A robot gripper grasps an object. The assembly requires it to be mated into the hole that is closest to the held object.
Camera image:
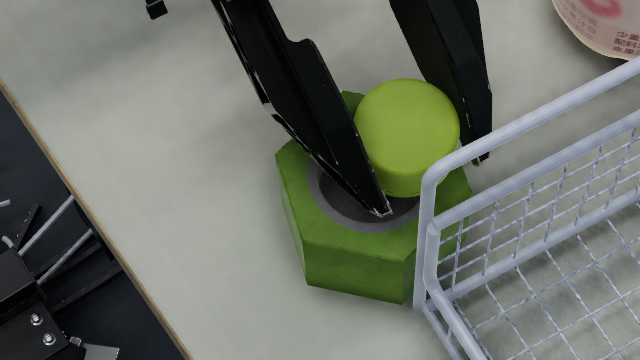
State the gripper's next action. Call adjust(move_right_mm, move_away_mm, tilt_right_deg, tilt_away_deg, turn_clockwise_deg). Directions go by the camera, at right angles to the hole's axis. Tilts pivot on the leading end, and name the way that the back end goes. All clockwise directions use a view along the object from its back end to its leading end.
adjust(-8.3, -5.2, -3, 7, 0)
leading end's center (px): [402, 148]
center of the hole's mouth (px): [372, 172]
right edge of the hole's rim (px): [428, 173]
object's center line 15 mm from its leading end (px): [406, 129]
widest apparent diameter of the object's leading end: 104 px
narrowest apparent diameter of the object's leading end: 96 px
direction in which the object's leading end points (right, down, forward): [-0.01, 0.33, 0.94]
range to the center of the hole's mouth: 37.0 cm
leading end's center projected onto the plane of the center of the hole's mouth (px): [402, 157]
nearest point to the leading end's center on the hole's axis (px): [372, 164]
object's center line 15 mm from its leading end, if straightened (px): [403, 122]
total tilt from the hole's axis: 8°
